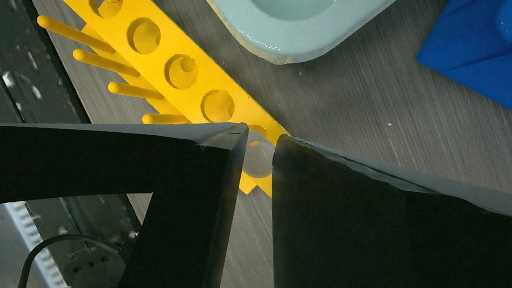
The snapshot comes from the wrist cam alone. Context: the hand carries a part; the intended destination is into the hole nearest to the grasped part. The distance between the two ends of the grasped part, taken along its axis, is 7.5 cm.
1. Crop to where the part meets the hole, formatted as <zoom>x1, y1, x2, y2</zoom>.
<zoom>210, 90, 310, 190</zoom>
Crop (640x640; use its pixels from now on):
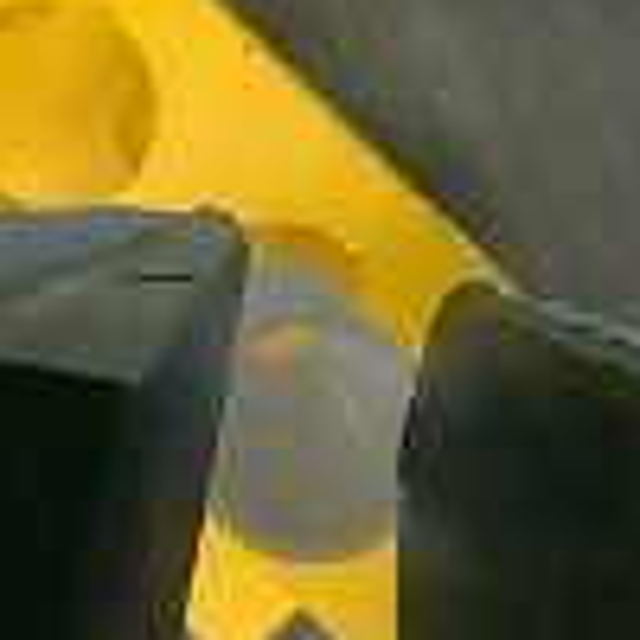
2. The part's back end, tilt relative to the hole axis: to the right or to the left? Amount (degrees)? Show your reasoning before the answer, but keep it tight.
Leading end at (275, 314)
50 mm back along its center line: (293, 374)
If it were straight, that would be at (218, 392)
The difference has a component of 74.3 px to the right
At about 15.64 px/mm, that's 74.3 / 15.64 = 4.8 mm
Its back end leans asin(4.8 / 50) = 6° that way, so its leading end points to the left
Answer: Right, 6 degrees
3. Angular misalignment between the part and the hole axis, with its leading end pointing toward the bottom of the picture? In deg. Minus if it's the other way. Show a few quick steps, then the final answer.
Leading end at (275, 314)
50 mm back along its center line: (293, 374)
If it were straight, that would be at (218, 392)
The difference has a component of 17.8 px toward the top of the picture
At about 15.52 px/mm, that's 17.8 / 15.52 = 1.1 mm
Its back end leans asin(1.1 / 50) = 1° that way, so its leading end points toward the bottom of the picture
Answer: 1
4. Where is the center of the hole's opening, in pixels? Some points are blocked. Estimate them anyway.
(279, 330)
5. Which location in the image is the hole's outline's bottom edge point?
(279, 436)
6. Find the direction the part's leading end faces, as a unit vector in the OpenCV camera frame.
[-0.04, -0.10, 0.99]
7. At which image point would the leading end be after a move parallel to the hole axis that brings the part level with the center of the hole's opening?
(277, 310)
